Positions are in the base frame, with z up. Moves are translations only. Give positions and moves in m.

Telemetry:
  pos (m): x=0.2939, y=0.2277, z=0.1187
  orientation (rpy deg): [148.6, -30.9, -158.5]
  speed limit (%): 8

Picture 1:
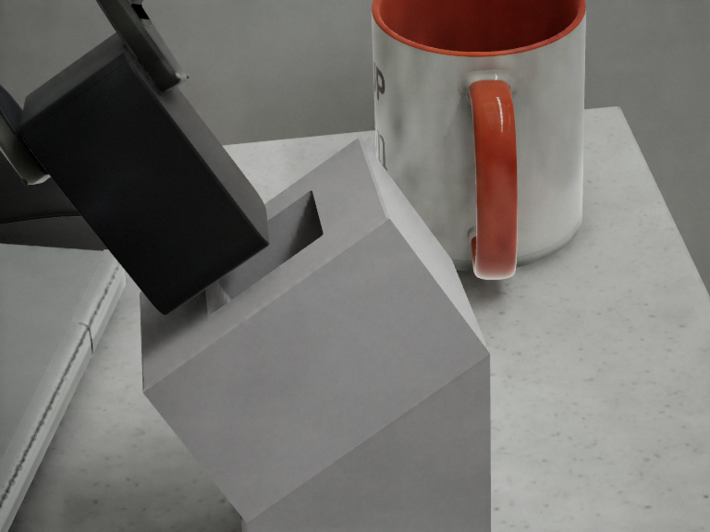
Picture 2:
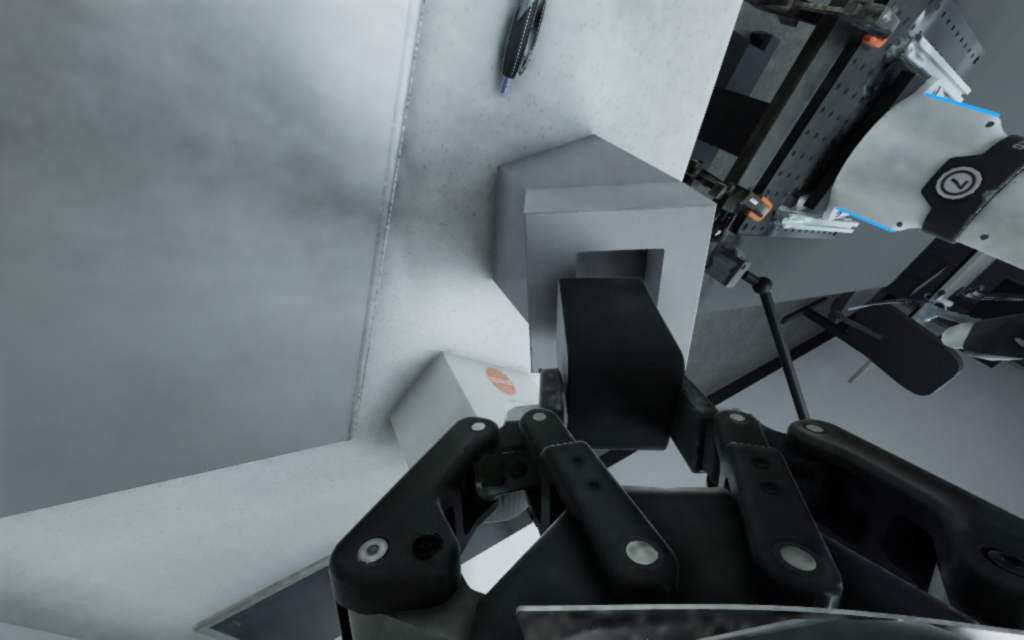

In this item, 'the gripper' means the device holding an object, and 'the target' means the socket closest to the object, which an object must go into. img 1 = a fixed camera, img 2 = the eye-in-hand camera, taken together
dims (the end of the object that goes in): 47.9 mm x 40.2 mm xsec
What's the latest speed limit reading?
8%
